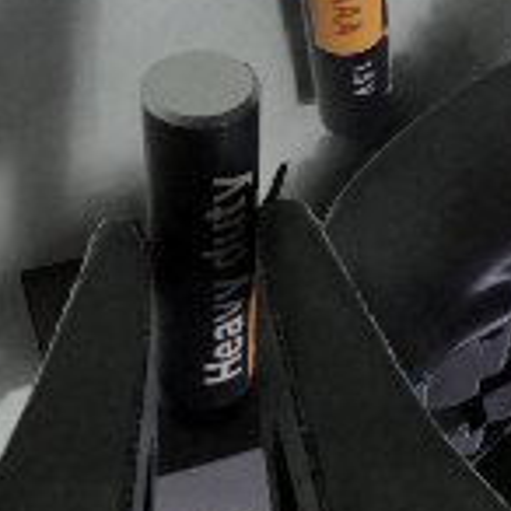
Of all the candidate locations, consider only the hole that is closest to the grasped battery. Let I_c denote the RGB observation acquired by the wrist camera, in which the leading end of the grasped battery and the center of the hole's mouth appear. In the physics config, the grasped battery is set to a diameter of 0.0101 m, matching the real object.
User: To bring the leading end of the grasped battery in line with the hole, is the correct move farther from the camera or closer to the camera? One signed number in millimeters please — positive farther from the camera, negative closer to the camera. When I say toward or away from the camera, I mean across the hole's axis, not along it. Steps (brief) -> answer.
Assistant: Leading end at (205, 380), hole at (205, 386)
Gap along the axis ≈ 1.3 mm
Pushed straight in, it lands at (205, 384)
Its miss has a component of 2.1 px farther from the camera
Scale that way ≈ 7.99 px/mm
Offset = 2.1 / 7.99 = 0.3 mm
So: -0.3
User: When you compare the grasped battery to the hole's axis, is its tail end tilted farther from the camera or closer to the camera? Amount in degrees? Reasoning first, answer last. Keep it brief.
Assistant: If it were straight, the grasped battery would be seen about 22° from end-on
It's seen about 34° from end-on
Its tail end leans 34 - 22 = 12° farther from the camera, so its leading end points closer to the camera
So: farther, 12°
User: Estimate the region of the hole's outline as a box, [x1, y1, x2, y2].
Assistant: [155, 344, 254, 429]
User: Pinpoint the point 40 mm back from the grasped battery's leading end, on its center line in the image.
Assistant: (201, 119)
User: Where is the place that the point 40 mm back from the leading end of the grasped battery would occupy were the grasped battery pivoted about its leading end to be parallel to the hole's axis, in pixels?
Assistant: (208, 193)
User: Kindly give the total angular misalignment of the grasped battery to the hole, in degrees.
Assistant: 12°
